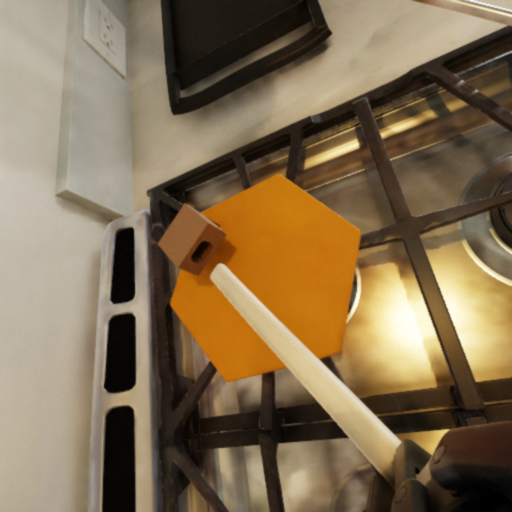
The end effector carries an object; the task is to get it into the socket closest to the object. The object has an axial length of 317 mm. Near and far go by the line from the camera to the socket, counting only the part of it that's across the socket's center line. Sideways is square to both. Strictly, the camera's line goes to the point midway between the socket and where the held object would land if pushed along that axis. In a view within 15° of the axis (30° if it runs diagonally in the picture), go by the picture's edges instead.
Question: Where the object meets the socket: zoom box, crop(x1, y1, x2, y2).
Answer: crop(170, 220, 270, 320)
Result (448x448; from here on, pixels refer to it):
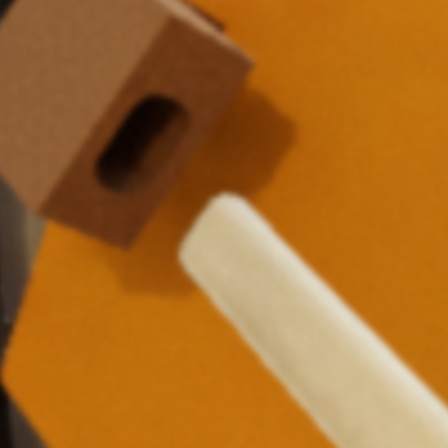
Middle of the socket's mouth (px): (143, 145)
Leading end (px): (206, 225)
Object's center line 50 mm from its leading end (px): (363, 392)
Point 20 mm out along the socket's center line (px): (197, 199)
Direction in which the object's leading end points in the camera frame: [-0.55, -0.46, 0.69]
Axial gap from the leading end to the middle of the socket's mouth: 19.9 mm
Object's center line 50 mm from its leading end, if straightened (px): (370, 390)
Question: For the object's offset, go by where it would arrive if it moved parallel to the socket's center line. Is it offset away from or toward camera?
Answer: Away
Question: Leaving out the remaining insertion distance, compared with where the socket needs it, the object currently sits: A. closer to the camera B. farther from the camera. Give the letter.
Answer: B
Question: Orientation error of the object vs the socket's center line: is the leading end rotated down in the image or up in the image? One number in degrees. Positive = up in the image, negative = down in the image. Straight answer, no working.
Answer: 1
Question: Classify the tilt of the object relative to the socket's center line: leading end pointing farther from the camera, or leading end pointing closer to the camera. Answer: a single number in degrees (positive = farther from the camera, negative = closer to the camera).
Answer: 1
